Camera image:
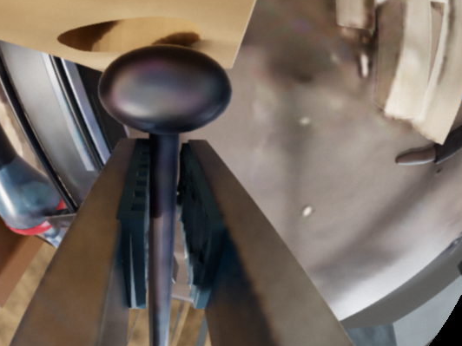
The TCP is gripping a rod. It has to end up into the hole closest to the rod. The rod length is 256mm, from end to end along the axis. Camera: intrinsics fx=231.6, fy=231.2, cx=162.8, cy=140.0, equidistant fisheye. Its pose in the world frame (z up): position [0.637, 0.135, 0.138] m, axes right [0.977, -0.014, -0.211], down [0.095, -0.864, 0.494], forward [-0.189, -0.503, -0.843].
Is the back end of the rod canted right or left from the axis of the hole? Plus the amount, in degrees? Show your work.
Leading end at [165, 48]
50 mm back along its center line: [161, 208]
If it were straight, that would be at [163, 209]
The difference has a component of 2.7 px left
At about 3.12 px/mm, that's 2.7 / 3.12 = 0.9 mm
Its back end leans asin(0.9 / 50) = 1° that way, so its leading end points right
Answer: 1 degree left
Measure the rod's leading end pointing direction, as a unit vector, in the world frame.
[-0.05, 0.92, -0.39]
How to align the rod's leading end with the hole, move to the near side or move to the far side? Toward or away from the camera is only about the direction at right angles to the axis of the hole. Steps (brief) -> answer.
Leading end at [165, 48], hole at [127, 37]
Gap along the axis ≈ 1.5 mm
Pushed straight in, it lands at [165, 43]
Its miss has a component of 5.6 px to the far side
Scale that way ≈ 1.04 px/mm
Offset = 5.6 / 1.04 = 5.4 mm
Answer: Near side
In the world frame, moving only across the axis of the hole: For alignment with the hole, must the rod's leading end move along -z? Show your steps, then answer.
Move right ≈ -11.0 mm, along [0.96, -0.05, -0.27]
Move to the far side ≈ -5.4 mm, along [-0.27, -0.40, -0.88]
z: -11.0 × -0.27 + -5.4 × -0.88 = 7.7 mm
Answer: No
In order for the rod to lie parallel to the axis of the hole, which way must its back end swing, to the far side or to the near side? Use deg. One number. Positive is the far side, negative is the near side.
0
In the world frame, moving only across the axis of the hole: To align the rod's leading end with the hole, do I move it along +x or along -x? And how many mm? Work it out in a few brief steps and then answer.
Move right ≈ -11.0 mm, along [0.96, -0.05, -0.27]
Move to the far side ≈ -5.4 mm, along [-0.27, -0.40, -0.88]
x: -11.0 × 0.96 + -5.4 × -0.27 = -9.1 mm
Answer: 9.1 mm -x
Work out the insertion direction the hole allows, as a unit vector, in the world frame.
[-0.06, 0.92, -0.39]
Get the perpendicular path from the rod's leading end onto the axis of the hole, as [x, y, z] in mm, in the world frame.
[-9.1, 2.7, 7.8]
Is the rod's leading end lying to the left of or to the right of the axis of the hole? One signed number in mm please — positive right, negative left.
+11.0
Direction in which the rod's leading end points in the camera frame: [0.03, -0.99, -0.12]
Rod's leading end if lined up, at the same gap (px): [127, 42]
